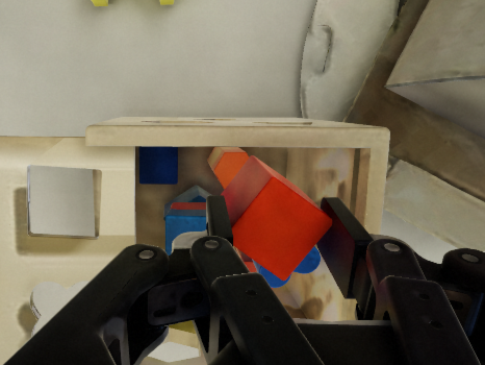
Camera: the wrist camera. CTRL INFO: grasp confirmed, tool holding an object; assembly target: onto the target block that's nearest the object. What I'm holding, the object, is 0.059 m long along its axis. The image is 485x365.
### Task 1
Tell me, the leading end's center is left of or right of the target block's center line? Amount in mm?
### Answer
right, 0.9 mm
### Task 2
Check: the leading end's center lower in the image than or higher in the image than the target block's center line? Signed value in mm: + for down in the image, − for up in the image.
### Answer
+1.2
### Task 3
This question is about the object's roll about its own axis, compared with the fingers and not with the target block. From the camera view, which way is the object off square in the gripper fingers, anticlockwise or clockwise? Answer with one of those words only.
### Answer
clockwise
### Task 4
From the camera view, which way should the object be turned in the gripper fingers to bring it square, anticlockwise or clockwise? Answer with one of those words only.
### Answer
anticlockwise
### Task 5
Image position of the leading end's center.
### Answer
(256, 194)
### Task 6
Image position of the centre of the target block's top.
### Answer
(235, 170)
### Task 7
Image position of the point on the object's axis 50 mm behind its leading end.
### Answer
(276, 223)
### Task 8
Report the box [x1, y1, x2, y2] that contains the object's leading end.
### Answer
[215, 153, 298, 233]
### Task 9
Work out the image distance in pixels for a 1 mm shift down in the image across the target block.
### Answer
1.5
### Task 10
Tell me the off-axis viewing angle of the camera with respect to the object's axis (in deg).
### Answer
15°
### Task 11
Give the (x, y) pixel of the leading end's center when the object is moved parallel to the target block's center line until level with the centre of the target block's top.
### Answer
(236, 172)
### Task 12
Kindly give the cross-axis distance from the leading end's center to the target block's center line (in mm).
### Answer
1.5 mm
